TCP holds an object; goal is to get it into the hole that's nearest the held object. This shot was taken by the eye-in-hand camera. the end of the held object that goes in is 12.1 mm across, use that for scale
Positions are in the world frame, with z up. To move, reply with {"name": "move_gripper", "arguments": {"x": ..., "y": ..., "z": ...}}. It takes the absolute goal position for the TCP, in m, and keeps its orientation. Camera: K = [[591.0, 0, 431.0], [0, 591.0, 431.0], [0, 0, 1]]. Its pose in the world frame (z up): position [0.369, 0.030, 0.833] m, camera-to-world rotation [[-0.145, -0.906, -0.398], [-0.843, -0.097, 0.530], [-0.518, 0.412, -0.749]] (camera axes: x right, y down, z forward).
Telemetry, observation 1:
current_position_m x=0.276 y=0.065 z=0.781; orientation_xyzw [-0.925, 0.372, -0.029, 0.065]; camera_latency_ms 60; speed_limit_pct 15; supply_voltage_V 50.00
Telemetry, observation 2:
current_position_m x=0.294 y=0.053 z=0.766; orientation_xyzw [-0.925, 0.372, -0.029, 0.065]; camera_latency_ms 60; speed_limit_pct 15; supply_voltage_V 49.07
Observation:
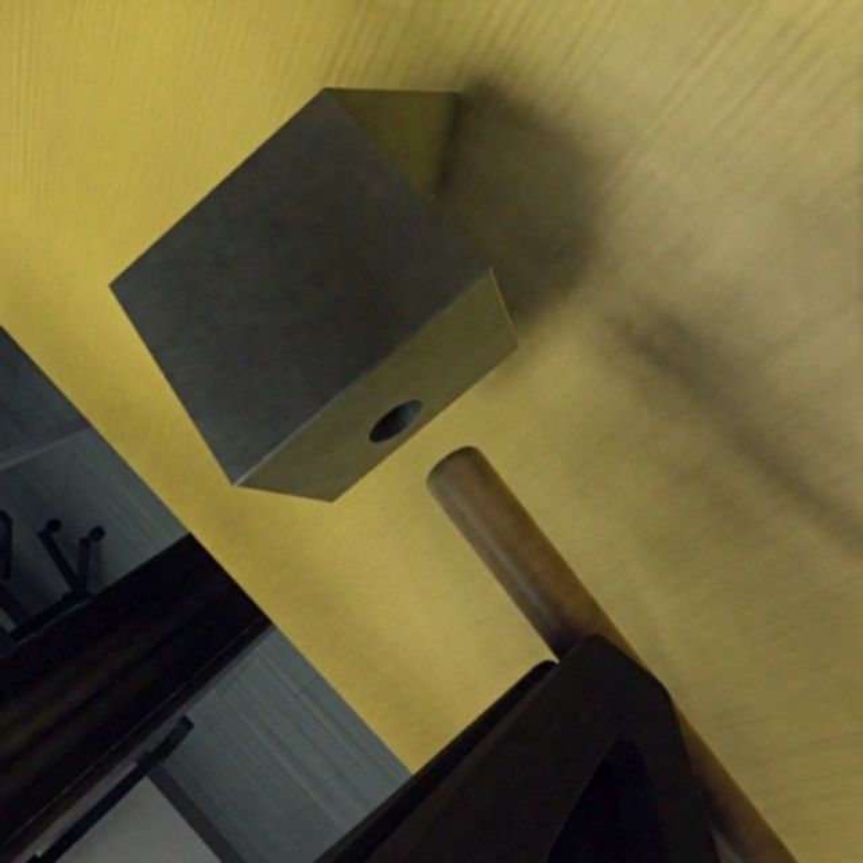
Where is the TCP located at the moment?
x=0.294 y=0.053 z=0.766
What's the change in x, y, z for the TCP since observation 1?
x=0.018 y=-0.012 z=-0.015
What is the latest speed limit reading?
15%
